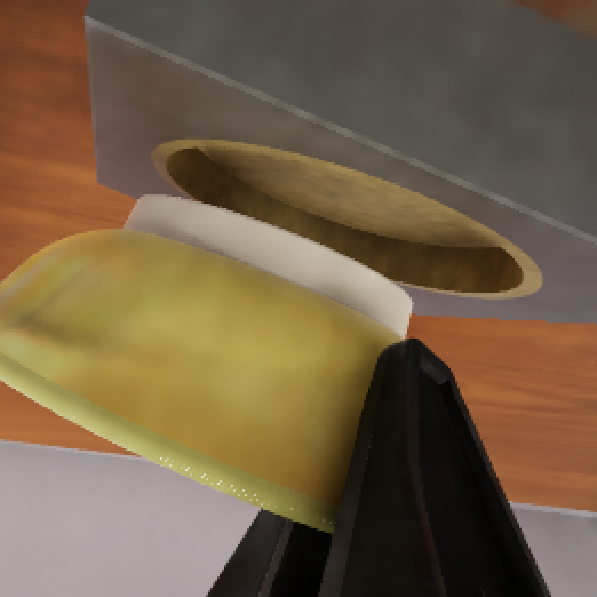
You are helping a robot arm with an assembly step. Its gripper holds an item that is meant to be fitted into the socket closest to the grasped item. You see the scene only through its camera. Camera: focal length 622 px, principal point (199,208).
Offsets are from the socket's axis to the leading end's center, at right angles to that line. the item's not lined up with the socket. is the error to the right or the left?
to the left
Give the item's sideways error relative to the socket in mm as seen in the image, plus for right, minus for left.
-11.5 mm
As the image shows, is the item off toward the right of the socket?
No
